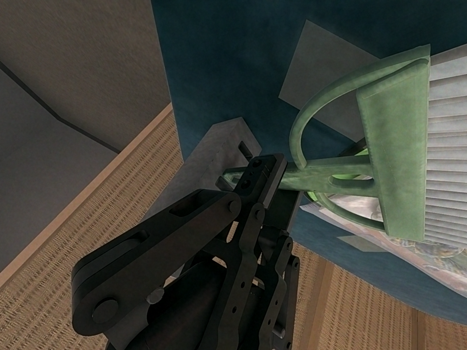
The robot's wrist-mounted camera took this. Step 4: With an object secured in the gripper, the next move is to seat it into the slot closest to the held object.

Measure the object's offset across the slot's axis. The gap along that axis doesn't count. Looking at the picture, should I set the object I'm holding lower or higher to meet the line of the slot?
lower
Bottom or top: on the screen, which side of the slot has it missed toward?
top
